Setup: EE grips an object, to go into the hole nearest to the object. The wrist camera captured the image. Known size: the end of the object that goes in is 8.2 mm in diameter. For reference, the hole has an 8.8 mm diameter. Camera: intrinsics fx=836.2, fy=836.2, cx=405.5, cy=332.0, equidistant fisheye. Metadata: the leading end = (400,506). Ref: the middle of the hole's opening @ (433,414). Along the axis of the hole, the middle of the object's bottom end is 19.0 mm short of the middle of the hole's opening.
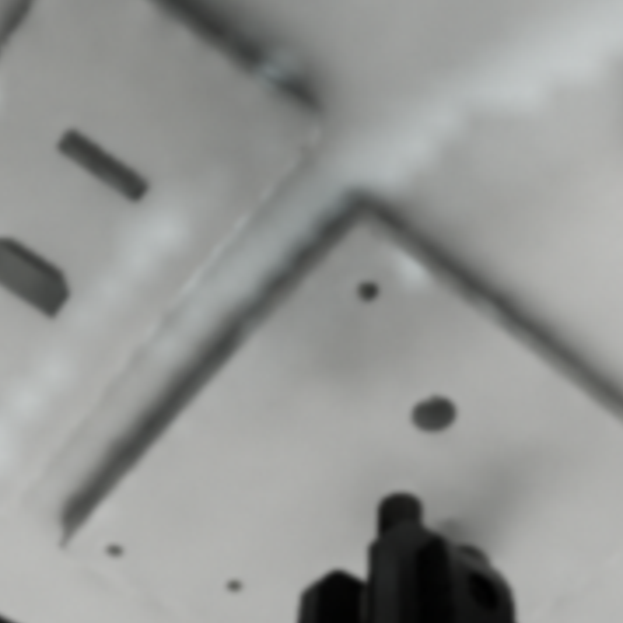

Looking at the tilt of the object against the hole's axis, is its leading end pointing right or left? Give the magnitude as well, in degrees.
Hard to tell from this view: probably between 13° left and 18° right. I'd look again from closer, or from another side.
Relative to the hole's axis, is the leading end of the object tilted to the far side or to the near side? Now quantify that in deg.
Unclear from this view: somewhere between 19° to the near side and 12° to the far side. A closer look or another angle would help.
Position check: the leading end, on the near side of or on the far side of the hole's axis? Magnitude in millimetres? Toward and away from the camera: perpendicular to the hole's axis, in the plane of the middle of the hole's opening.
far side, 4.7 mm
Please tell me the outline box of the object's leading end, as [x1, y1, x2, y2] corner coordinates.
[378, 491, 422, 520]
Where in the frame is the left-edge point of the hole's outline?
(411,418)
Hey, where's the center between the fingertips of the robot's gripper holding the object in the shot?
(396,609)
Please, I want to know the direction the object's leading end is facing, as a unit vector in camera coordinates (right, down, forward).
[0.00, -0.58, 0.81]
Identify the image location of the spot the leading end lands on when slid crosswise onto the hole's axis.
(446,481)
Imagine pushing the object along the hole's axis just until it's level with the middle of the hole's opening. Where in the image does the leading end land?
(391,438)
